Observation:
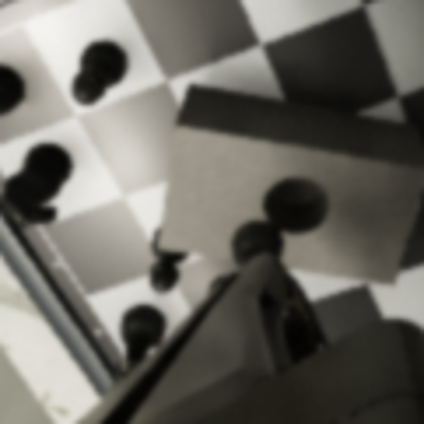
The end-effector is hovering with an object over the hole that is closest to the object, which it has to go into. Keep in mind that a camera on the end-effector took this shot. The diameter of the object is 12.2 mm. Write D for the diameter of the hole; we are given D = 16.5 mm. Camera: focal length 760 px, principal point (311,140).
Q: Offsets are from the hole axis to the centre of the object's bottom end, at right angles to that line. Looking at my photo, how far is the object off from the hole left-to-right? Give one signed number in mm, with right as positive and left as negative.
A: -8.9 mm
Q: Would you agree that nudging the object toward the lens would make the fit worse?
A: No
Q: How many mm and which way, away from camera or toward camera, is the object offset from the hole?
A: 2.4 mm away from the camera.
